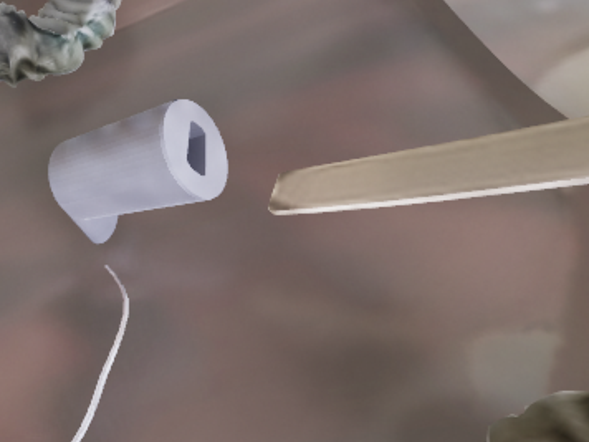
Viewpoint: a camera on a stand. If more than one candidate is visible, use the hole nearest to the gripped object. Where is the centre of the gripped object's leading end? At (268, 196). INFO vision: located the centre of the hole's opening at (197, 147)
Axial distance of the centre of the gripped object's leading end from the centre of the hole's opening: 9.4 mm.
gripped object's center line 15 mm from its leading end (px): (409, 175)
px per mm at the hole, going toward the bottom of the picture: 6.2
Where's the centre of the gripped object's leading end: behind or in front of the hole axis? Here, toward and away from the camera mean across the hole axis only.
in front
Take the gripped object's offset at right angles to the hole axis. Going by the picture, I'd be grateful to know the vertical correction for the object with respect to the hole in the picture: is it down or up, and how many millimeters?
Up, 9 mm
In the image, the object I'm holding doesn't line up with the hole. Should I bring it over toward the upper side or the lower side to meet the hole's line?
upper
